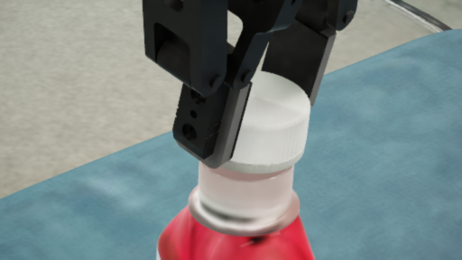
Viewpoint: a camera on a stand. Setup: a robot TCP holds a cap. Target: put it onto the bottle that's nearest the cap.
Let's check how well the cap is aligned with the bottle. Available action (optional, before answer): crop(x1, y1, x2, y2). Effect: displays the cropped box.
crop(150, 60, 350, 260)
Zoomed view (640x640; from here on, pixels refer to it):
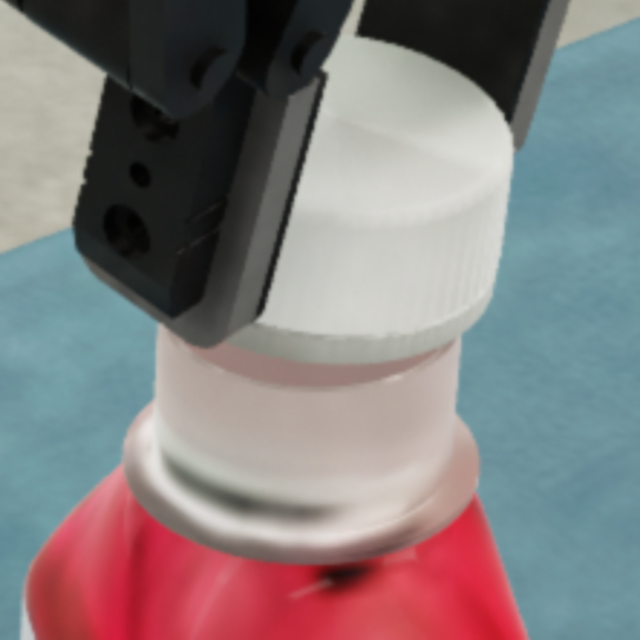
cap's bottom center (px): (314, 262)
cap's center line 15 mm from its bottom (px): (328, 152)
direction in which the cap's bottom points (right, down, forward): [-0.10, 0.83, 0.55]
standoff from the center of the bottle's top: 3.5 mm
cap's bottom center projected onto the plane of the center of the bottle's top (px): (313, 288)

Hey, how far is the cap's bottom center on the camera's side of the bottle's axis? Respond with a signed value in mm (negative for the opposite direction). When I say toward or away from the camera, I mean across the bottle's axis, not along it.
-4.4

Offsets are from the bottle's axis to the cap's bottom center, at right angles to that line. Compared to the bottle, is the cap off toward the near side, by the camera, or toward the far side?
Toward the far side, 4.4 mm.

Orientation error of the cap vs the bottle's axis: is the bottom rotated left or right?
left

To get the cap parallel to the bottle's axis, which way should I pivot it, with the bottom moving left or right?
right

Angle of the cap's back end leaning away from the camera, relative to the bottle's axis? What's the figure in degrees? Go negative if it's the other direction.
-2

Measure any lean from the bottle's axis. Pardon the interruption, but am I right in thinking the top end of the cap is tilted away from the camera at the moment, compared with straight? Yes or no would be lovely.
No
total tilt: 5°
